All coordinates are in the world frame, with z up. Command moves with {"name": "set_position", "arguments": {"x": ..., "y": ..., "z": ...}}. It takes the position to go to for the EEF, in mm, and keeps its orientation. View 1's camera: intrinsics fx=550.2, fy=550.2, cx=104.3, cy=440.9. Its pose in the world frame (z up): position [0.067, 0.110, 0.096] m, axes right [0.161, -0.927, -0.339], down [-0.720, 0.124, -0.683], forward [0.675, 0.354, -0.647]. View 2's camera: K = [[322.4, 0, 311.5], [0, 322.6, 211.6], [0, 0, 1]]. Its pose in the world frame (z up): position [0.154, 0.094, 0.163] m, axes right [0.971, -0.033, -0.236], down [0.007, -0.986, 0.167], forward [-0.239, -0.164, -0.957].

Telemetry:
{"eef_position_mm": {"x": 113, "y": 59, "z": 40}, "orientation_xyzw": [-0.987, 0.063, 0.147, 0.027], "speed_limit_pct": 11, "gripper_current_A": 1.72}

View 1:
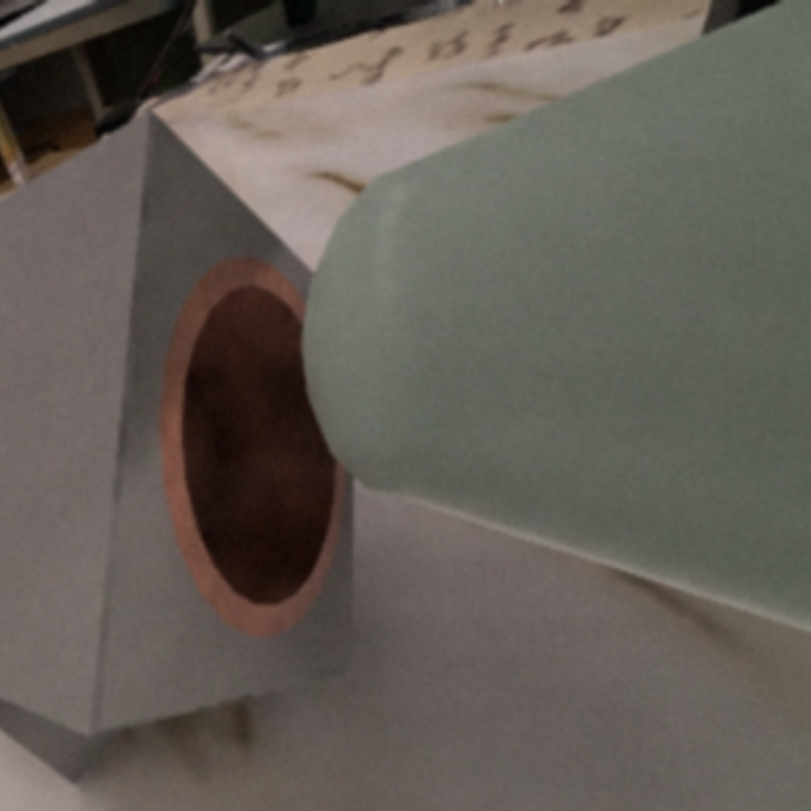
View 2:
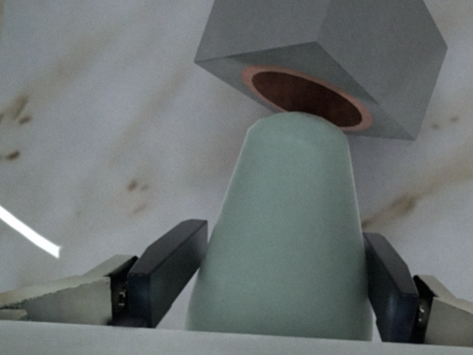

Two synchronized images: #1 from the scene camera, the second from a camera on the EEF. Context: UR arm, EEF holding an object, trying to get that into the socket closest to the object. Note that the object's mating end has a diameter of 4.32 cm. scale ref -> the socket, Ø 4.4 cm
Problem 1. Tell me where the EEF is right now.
{"x": 113, "y": 59, "z": 40}
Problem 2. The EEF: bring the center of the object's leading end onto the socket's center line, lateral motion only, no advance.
{"name": "set_position", "arguments": {"x": 109, "y": 57, "z": 27}}
